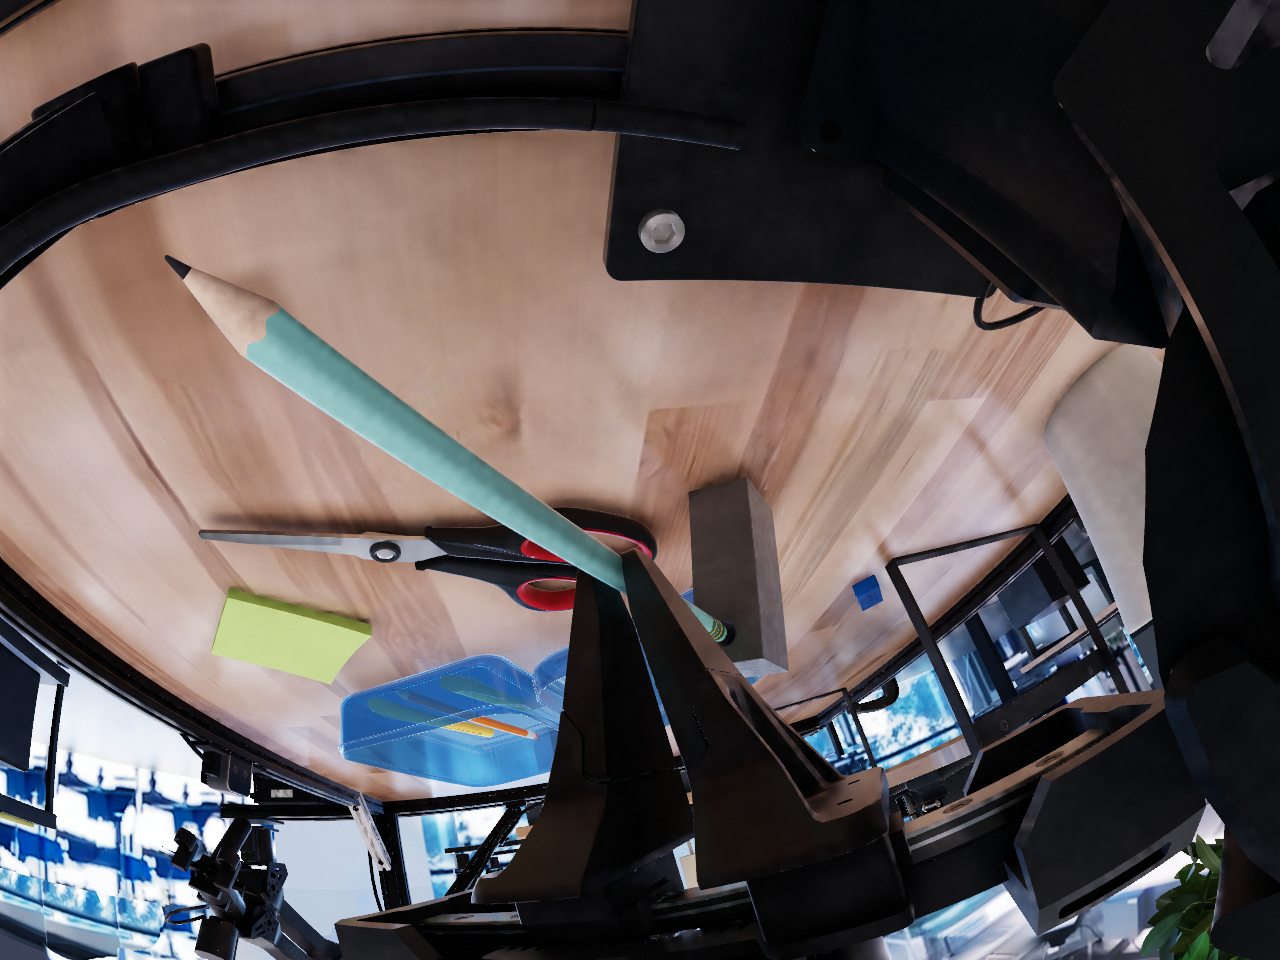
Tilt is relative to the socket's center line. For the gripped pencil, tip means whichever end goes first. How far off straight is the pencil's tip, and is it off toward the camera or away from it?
6°, away from the camera
